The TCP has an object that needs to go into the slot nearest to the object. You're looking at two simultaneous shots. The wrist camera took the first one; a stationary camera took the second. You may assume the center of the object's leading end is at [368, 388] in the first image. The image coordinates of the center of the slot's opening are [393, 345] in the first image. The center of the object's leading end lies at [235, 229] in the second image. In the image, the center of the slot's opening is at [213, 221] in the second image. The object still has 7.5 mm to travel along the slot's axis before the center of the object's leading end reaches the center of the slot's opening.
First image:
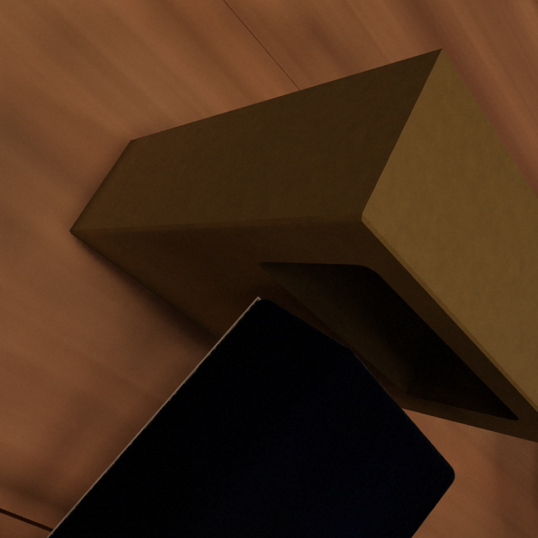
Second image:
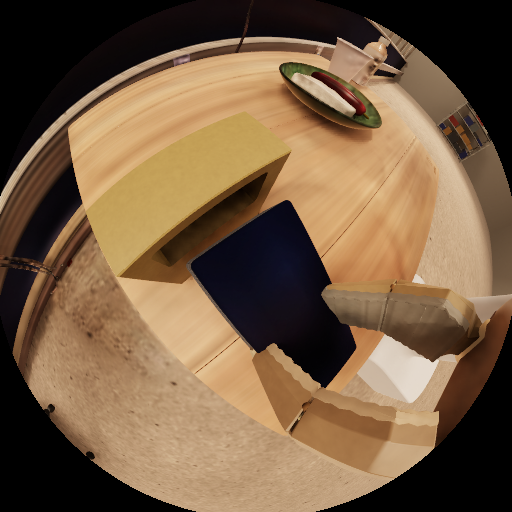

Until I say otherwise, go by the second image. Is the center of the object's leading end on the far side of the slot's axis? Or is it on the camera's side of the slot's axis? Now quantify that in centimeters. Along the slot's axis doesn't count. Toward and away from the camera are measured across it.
0.93 cm to the far side
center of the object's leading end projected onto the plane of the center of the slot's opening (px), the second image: [225, 218]
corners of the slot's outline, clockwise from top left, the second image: [148, 258], [269, 170], [256, 200], [170, 267]
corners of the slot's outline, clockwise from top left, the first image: [253, 261], [369, 264], [522, 422], [408, 396]
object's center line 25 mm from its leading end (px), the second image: [261, 271]
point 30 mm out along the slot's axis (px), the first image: [332, 487]
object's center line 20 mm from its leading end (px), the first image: [308, 462]
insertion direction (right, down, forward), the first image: [0.44, -0.83, 0.34]
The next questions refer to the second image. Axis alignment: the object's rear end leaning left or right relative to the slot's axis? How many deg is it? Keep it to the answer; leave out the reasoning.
8.3° left
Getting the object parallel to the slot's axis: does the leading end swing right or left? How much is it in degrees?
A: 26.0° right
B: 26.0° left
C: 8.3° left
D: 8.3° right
C
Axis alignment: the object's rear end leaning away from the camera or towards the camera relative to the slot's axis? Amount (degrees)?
14.5° away
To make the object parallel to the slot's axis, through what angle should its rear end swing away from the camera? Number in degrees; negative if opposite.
-14.5
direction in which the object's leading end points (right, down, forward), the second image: [-0.51, -0.82, -0.24]
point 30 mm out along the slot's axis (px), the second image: [257, 273]
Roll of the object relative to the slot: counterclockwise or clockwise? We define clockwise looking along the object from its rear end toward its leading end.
clockwise
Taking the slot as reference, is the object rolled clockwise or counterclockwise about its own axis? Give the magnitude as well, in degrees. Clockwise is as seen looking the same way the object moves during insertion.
7.7° clockwise
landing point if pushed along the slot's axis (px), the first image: [382, 356]
